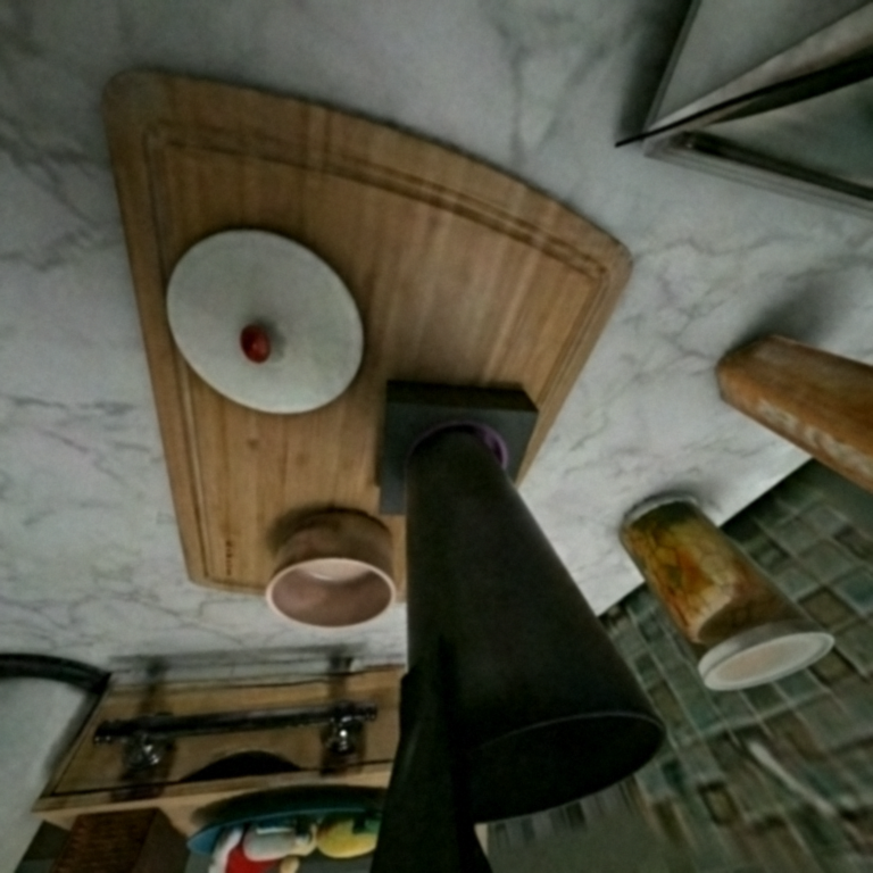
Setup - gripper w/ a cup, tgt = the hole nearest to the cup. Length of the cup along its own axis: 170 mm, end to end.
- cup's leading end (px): (450, 472)
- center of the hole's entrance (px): (456, 466)
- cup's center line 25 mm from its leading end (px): (457, 494)
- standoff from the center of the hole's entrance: 4.2 mm
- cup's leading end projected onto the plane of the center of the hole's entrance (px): (449, 469)
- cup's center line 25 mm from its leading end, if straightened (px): (455, 496)

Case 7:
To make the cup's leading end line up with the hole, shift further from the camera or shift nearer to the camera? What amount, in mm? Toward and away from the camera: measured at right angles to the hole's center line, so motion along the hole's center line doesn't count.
nearer, 0.8 mm

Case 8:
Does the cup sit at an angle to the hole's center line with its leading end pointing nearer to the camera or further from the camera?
further

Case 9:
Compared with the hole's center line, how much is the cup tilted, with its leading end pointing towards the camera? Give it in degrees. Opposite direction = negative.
-3

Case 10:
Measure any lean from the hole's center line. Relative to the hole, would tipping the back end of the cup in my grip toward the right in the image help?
No

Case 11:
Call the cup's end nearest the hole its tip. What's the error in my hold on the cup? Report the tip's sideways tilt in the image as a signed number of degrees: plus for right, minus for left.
-3°
